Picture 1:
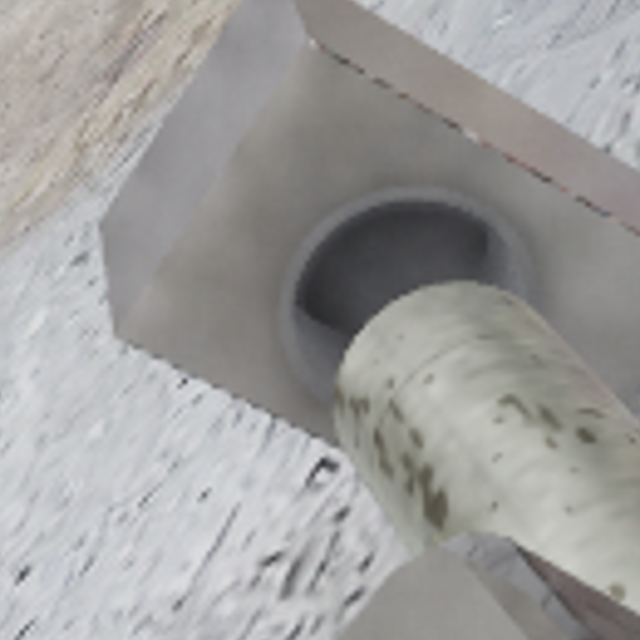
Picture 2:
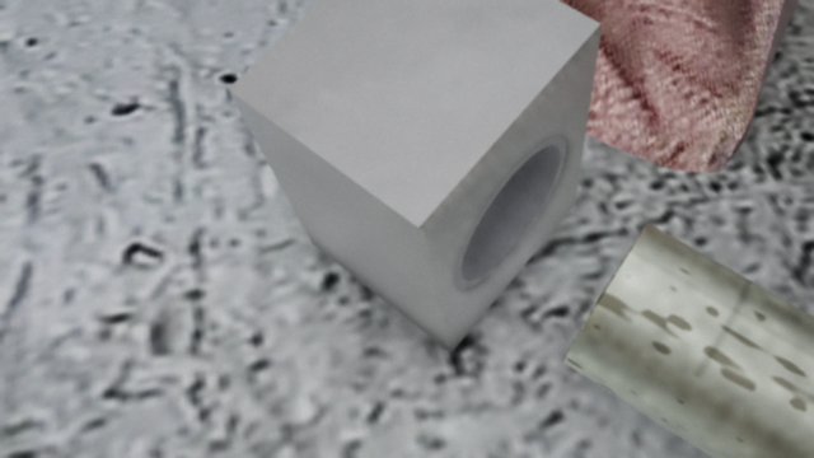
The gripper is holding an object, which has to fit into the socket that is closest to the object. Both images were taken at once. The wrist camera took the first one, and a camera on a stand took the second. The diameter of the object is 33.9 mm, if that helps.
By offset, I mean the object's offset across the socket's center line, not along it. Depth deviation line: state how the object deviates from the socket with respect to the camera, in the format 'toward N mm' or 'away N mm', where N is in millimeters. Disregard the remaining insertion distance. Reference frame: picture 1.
away 3.4 mm

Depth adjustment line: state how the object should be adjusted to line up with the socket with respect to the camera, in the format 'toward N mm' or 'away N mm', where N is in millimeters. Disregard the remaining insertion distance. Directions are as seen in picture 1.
toward 3.4 mm

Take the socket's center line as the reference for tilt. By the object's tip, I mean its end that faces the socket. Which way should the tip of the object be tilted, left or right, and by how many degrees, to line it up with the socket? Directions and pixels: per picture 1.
Right, 7 degrees

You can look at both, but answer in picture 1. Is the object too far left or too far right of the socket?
right
